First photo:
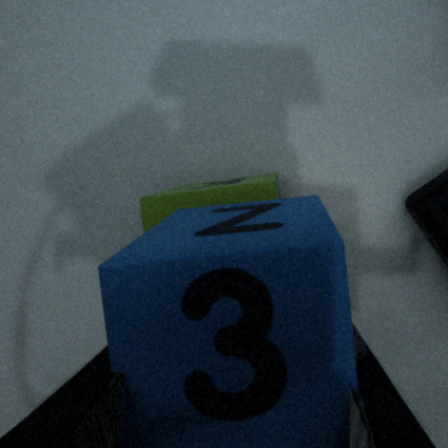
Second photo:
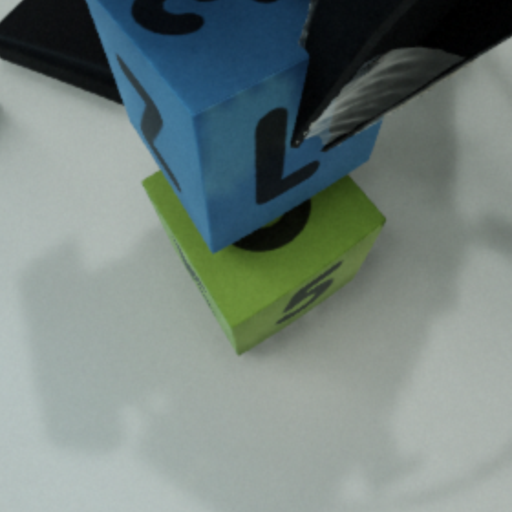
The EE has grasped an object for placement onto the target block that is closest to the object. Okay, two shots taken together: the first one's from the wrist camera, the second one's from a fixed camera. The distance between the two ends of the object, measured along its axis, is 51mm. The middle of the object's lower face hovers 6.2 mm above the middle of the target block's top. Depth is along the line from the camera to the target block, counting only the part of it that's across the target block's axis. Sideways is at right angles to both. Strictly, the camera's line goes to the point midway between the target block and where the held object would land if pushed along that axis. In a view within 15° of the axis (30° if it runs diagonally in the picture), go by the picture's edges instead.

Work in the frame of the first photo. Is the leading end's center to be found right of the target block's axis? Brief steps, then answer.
Leading end at [255, 272], target block at [214, 255]
Gap along the axis ≈ 6.2 mm
Pushed straight on, it lands at [256, 266]
Its miss has a component of 42.4 px right
Scale that way ≈ 2.73 px/mm
Offset = 42.4 / 2.73 = 15.5 mm
Answer: yes
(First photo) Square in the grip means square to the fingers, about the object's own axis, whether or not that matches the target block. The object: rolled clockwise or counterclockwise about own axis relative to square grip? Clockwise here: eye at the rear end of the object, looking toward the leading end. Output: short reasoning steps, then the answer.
Across its leading end, its midline runs from [185, 279] to [325, 264]
Square in the fingers, that would run from [184, 268] to [325, 275]
So it's rolled about 9° counterclockwise
Answer: counterclockwise
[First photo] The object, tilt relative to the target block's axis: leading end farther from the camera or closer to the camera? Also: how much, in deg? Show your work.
If it were straight, the object would be seen about 20° from end-on
It's seen about 23° from end-on
Its rear end leans 23 - 20 = 3° farther from the camera, so its leading end points closer to the camera
Answer: closer, 3 deg
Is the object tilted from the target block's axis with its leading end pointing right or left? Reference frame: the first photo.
left
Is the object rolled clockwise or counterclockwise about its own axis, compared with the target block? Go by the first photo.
clockwise
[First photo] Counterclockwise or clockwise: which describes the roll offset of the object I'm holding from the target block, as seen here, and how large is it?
Clockwise, 2°.
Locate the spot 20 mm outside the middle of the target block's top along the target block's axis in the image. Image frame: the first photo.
[201, 275]
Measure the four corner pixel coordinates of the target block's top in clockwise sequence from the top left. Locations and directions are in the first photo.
[137, 197], [274, 179], [292, 314], [154, 333]
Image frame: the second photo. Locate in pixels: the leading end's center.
[245, 139]
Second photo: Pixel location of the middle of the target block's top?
[260, 199]
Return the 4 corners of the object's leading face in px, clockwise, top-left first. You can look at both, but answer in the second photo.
[129, 121], [265, 54], [369, 160], [212, 255]
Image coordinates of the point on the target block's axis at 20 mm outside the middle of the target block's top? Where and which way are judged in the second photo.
[259, 158]
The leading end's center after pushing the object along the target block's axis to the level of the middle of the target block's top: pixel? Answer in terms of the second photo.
[247, 151]
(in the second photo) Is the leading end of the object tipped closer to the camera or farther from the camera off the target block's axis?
closer
